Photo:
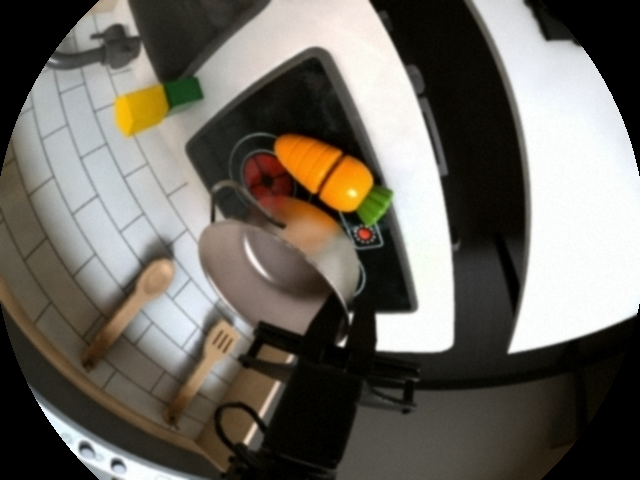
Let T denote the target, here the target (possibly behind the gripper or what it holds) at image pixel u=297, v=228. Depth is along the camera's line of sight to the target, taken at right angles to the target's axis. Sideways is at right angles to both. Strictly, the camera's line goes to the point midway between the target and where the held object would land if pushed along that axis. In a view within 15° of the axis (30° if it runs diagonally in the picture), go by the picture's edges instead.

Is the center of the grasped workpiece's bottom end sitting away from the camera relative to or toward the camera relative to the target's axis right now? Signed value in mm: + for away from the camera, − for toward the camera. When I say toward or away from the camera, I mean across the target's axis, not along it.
-16.3
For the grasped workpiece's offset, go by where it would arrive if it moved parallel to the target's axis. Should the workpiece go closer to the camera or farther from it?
Farther
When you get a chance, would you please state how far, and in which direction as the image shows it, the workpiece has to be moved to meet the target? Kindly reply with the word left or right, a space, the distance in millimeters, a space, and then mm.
left 13.0 mm
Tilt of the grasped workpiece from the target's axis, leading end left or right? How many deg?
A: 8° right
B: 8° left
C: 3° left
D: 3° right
D
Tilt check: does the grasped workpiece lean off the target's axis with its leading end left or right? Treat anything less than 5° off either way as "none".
none
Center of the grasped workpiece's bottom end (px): x=297, y=254
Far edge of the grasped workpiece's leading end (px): x=276, y=280
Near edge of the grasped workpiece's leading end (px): x=328, y=214
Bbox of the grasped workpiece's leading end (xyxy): [248, 197, 356, 297]
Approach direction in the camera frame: [0.36, -0.60, 0.71]
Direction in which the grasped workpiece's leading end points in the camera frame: [0.38, -0.55, 0.74]
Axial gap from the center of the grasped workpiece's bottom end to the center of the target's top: 40.2 mm
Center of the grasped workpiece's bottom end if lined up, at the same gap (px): x=278, y=254
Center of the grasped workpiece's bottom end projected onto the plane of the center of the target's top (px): x=315, y=226
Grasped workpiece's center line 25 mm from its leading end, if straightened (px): x=283, y=275
